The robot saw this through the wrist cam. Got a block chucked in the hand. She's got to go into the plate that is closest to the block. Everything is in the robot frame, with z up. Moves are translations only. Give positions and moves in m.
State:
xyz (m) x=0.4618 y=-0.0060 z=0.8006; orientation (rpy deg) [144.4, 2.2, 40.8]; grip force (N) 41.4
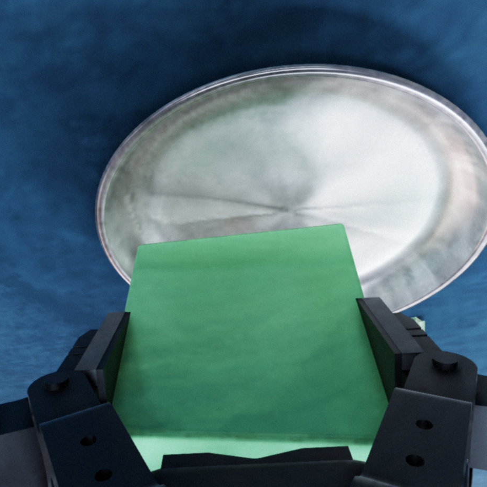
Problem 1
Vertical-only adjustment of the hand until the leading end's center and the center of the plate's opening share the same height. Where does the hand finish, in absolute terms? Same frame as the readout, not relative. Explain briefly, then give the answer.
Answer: Now at x=0.4618 y=-0.0060 z=0.8006
Move by x=0.0000 y=0.0000 z=-0.0124
x: 0.4618 + 0.0000 = 0.4618
y: -0.0060 + 0.0000 = -0.0060
z: 0.8006 - 0.0124 = 0.7882
Answer: x=0.4618 y=-0.0060 z=0.7882
